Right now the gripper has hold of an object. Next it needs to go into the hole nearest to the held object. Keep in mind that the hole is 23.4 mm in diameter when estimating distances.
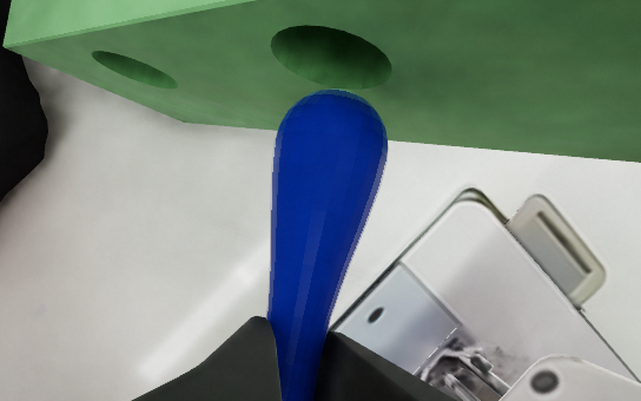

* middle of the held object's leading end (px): (341, 95)
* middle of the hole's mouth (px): (330, 62)
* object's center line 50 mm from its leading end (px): (289, 356)
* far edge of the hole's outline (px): (326, 85)
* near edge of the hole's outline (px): (336, 28)
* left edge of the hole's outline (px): (270, 48)
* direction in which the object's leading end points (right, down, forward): [0.20, -0.98, 0.05]
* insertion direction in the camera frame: [0.23, -0.97, -0.04]
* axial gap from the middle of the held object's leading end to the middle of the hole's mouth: 6 mm
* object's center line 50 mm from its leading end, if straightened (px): (282, 345)
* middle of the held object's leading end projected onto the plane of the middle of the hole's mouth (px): (348, 66)

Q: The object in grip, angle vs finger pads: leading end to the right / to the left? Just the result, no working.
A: left

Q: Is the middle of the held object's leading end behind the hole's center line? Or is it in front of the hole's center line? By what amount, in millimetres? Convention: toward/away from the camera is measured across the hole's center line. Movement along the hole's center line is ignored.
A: 0 mm

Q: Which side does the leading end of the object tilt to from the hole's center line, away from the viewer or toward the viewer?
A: away

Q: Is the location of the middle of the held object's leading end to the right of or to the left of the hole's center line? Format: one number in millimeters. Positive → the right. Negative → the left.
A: 3

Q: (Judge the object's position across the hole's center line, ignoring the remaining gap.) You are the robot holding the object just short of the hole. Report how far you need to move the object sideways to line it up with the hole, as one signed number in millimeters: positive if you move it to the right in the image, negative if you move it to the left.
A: -3 mm
